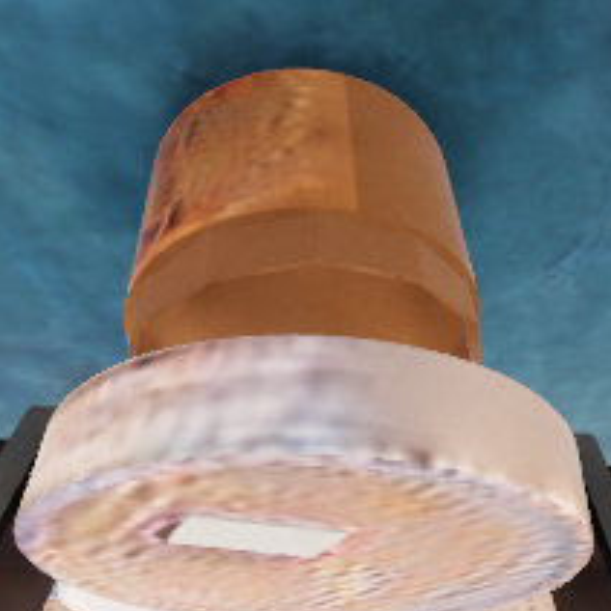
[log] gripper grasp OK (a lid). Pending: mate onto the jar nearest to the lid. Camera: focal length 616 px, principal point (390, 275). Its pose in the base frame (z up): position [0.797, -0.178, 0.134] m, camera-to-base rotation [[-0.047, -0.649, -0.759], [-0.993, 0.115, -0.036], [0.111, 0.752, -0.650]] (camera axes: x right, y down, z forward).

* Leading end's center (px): (320, 475)
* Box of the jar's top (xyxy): [125, 258, 481, 456]
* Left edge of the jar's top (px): (125, 389)
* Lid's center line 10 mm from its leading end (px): (316, 537)
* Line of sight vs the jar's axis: 58 deg
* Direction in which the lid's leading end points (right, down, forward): [-0.01, -0.76, 0.65]
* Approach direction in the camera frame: [-0.11, -0.75, 0.65]
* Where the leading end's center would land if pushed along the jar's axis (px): (315, 335)
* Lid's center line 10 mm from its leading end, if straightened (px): (322, 536)
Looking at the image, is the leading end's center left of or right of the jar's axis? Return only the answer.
Right
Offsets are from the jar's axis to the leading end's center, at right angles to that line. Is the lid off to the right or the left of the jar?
It's off to the right.
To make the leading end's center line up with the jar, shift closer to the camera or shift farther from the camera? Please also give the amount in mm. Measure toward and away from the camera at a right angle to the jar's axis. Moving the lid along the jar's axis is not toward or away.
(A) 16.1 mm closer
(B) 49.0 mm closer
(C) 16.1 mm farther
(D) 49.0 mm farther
C
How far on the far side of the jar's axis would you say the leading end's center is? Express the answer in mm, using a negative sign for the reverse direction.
-16.1
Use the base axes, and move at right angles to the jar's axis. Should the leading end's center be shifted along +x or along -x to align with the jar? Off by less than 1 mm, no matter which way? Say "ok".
-x
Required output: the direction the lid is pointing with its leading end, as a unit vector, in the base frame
[0.01, -0.10, -0.99]
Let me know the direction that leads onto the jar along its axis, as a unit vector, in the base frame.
[0.00, 0.00, -1.00]
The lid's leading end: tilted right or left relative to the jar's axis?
Right
